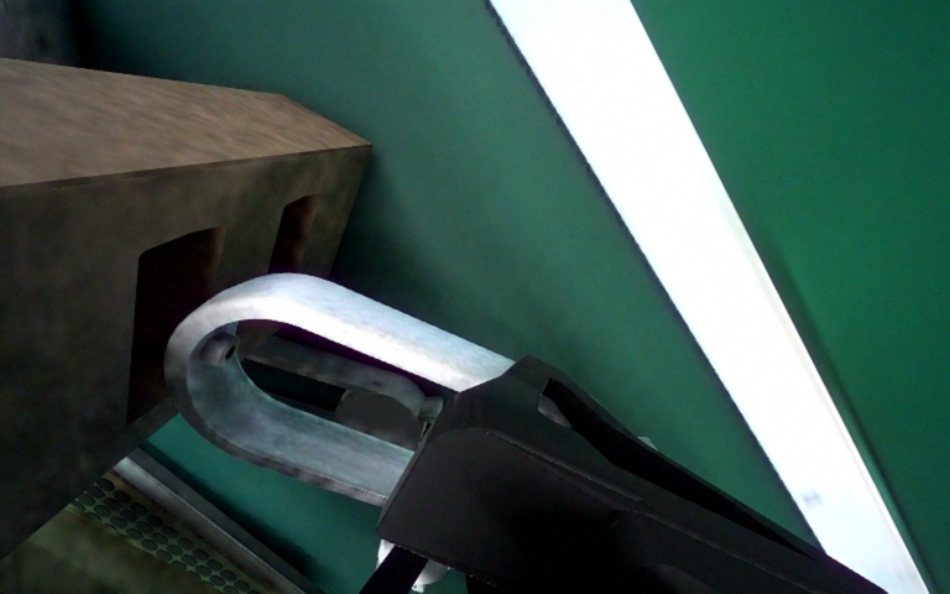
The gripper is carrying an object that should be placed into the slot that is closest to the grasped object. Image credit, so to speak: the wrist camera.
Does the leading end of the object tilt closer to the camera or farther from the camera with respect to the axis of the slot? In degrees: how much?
4° closer
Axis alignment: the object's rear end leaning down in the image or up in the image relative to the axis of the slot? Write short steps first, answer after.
Leading end at (188,332)
50 mm back along its center line: (365,400)
If it were straight, that would be at (359,411)
The difference has a component of 13.4 px up in the image
At about 3.78 px/mm, that's 13.4 / 3.78 = 3.5 mm
Its rear end leans asin(3.5 / 50) = 4° that way, so its leading end points down in the image
Final answer: up
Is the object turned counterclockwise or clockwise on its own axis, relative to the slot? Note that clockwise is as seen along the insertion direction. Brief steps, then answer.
Across its leading end, its midline runs from (181,357) to (194,305)
Matched to the slot, that would run from (184,355) to (192,307)
So it's rolled about 6° clockwise
Final answer: clockwise
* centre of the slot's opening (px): (176,326)
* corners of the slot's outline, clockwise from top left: (139,249), (227,220), (198,373), (125,429)
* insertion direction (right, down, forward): [-0.89, -0.45, -0.09]
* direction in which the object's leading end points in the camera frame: [-0.89, -0.41, -0.18]
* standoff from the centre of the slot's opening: 4.4 mm
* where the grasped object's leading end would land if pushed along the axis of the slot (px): (172,324)
